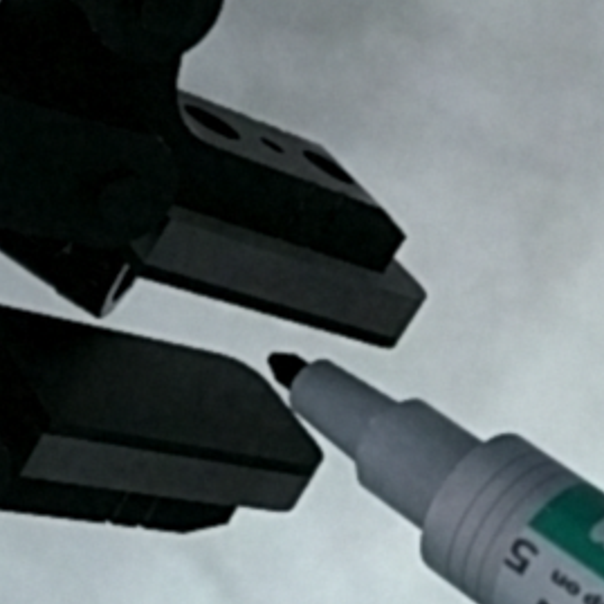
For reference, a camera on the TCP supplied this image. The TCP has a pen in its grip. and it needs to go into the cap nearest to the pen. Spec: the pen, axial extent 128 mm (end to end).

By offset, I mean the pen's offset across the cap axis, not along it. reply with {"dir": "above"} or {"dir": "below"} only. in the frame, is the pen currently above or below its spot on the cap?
{"dir": "below"}
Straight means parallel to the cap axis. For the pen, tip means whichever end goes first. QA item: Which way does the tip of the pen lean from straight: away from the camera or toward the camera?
The tip leans 33° away from the camera.
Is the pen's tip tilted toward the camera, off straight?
No.
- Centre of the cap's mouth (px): (141, 258)
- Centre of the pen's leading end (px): (271, 357)
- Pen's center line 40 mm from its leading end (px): (537, 545)
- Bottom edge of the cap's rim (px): (112, 302)
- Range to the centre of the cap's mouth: 20.2 cm
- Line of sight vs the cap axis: 83 degrees
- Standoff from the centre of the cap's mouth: 18 mm
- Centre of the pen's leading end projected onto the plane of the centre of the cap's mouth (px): (132, 271)
